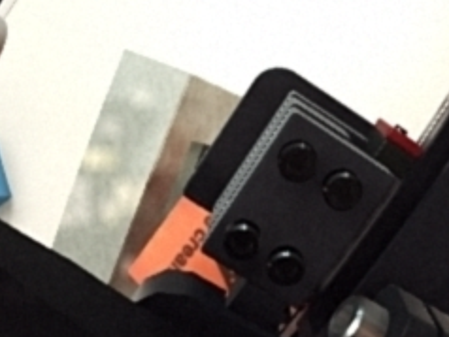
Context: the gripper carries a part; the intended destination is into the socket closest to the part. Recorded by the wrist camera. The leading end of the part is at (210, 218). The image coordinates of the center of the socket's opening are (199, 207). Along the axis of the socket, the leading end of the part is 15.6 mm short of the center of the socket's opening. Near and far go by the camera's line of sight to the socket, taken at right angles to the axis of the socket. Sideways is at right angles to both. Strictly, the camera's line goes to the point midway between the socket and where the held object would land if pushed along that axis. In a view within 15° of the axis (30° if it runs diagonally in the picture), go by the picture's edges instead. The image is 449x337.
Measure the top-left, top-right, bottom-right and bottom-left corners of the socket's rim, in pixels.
(191, 140), (249, 153), (205, 258), (140, 270)
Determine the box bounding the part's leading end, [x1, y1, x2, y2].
[126, 145, 279, 272]
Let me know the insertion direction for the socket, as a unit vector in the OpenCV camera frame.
[-0.82, -0.35, 0.46]
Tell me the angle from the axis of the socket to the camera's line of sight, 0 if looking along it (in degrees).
64
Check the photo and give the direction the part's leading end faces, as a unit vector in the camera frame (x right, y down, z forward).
[-0.67, -0.54, 0.51]
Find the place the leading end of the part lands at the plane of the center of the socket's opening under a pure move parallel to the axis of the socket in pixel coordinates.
(174, 200)
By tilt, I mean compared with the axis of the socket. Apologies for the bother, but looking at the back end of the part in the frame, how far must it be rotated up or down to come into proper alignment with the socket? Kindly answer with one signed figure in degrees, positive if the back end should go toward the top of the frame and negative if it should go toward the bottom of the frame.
+14°
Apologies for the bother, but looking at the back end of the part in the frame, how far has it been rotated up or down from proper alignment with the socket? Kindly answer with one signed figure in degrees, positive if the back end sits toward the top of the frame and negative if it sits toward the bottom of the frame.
-14°
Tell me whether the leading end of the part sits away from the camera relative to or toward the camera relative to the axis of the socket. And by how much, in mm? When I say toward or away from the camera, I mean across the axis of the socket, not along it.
21.1 mm toward
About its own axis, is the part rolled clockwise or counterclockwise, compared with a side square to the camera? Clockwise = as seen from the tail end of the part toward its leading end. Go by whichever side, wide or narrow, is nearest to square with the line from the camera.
counterclockwise
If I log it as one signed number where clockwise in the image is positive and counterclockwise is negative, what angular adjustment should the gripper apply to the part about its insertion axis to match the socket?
-5°
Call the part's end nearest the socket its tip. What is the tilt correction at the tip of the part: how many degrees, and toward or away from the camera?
2° toward the camera
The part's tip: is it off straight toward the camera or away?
Away, by 2°.
